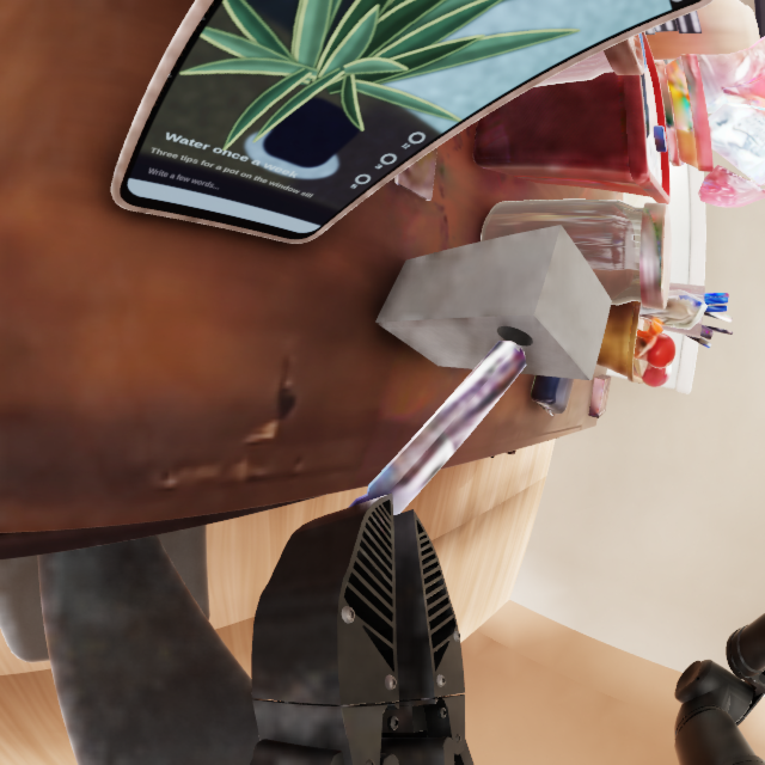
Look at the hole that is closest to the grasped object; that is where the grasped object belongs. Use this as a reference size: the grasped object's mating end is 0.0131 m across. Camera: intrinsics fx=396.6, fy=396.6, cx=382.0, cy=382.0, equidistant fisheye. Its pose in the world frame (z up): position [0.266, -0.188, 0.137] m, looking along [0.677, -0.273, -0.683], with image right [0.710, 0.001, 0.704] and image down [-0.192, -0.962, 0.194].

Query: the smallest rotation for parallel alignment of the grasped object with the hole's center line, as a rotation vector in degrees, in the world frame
[-13, 9, 10]
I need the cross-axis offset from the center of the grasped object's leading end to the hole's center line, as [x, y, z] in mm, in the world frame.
[-0.8, 0.6, -1.5]
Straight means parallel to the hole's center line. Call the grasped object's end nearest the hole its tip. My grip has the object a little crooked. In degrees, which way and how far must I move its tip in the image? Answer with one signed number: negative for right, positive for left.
18.1°
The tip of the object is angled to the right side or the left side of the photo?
It is angled to the right side.
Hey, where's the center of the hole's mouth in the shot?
(514, 336)
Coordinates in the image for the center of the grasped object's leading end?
(515, 348)
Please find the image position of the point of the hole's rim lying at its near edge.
(517, 328)
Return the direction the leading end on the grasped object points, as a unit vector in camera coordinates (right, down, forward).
[0.67, -0.73, 0.10]
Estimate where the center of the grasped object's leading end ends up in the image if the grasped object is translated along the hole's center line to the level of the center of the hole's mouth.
(519, 338)
